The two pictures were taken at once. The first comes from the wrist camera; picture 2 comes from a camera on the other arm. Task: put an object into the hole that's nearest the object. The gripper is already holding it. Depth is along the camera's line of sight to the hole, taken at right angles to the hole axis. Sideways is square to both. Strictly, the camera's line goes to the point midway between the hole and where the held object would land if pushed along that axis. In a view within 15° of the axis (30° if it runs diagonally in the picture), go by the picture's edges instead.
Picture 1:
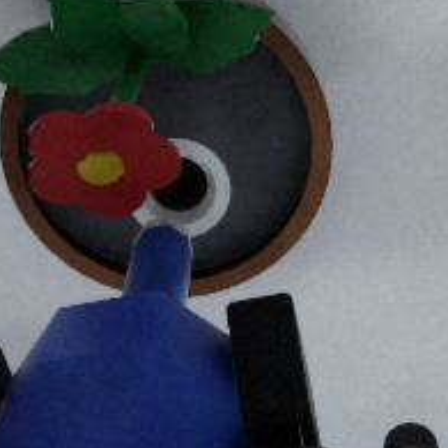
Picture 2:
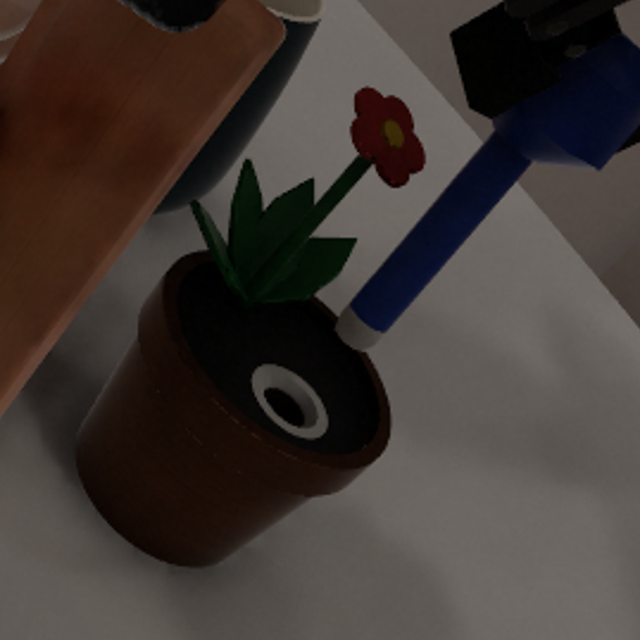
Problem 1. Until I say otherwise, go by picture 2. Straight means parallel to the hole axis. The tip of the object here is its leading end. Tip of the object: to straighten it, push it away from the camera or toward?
Away
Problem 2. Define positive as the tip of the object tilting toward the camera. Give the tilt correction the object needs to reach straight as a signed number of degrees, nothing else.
-6
